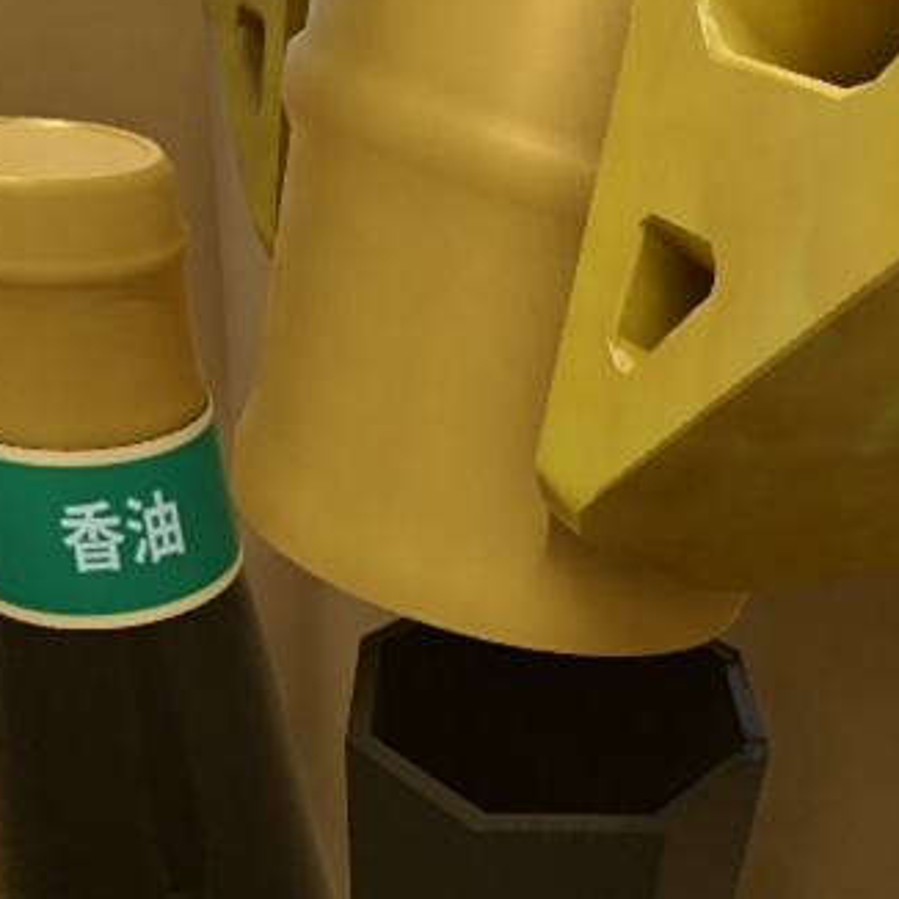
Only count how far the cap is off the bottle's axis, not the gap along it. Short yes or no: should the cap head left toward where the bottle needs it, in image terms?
No

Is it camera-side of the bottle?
No.

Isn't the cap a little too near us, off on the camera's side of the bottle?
No

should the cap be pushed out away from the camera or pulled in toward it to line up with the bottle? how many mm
pulled in toward the camera, 7.3 mm

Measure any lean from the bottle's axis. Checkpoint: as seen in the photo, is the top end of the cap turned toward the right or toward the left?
right

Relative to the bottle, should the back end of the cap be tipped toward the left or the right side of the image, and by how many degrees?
Toward the left side, 10 degrees

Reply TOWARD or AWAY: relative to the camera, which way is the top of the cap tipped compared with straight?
AWAY

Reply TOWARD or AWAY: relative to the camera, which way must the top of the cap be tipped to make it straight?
TOWARD
